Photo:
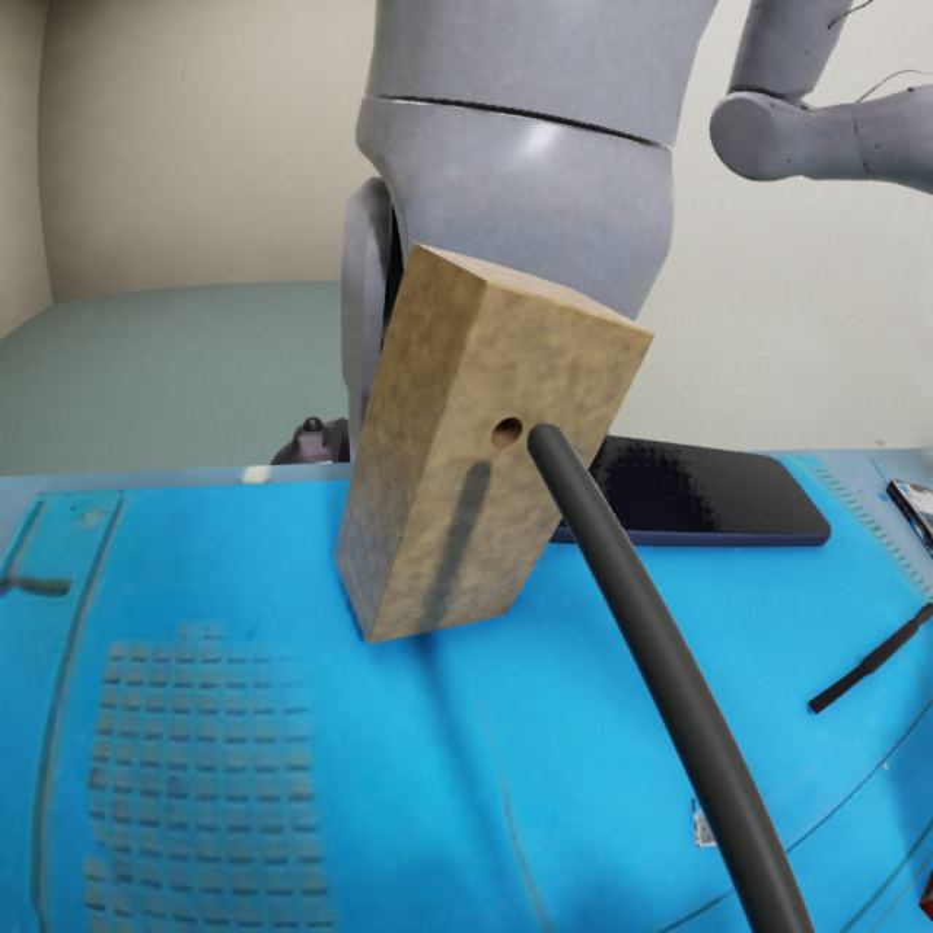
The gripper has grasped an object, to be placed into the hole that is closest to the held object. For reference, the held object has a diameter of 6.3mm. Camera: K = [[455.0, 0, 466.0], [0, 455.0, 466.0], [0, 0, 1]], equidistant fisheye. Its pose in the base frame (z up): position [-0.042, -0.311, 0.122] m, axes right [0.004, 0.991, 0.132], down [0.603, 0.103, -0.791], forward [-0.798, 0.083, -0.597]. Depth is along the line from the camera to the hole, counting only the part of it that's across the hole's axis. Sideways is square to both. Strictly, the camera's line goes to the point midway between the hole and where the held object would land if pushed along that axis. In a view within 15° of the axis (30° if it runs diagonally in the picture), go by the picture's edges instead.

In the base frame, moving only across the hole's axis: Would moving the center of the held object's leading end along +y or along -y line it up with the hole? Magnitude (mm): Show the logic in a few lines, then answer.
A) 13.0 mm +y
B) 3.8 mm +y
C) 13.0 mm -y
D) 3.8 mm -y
Move down in the image ≈ 4.4 mm, along [0.31, -0.61, -0.73]
Move farther from the camera ≈ 10.0 mm, along [-0.33, 0.65, -0.68]
y: 4.4 × -0.61 + 10.0 × 0.65 = 3.8 mm
=> B
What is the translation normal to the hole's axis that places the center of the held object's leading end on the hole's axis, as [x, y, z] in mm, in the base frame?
[-1.9, 3.8, -10.0]
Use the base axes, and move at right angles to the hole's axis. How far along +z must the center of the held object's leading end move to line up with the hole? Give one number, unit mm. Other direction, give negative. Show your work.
Move down in the image ≈ 4.4 mm, along [0.31, -0.61, -0.73]
Move farther from the camera ≈ 10.0 mm, along [-0.33, 0.65, -0.68]
z: 4.4 × -0.73 + 10.0 × -0.68 = -10.0 mm
=> -10.0
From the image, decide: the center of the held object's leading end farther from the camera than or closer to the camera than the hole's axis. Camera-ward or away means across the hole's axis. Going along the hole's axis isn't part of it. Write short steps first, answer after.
Leading end at (538, 429), hole at (507, 433)
Gap along the axis ≈ 13.4 mm
Pushed straight in, it lands at (497, 390)
Its miss has a component of 37.2 px closer to the camera
Scale that way ≈ 3.72 px/mm
Offset = 37.2 / 3.72 = 10.0 mm
=> closer
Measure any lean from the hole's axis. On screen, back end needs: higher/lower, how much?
Higher, 12°
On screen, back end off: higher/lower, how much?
Lower, 12°
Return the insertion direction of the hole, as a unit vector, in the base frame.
[-0.89, -0.45, 0.00]
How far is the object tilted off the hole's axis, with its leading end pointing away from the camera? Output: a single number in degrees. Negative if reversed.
3
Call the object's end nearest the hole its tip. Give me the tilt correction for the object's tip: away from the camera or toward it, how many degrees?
Toward the camera, 3°
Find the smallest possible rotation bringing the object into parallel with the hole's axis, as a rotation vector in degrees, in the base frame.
[3, -6, 10]
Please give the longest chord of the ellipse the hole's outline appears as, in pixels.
37 px
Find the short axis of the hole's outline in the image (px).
25 px
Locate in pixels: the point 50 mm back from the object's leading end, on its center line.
(699, 732)
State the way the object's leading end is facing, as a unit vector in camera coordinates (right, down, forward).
[-0.27, -0.70, 0.66]
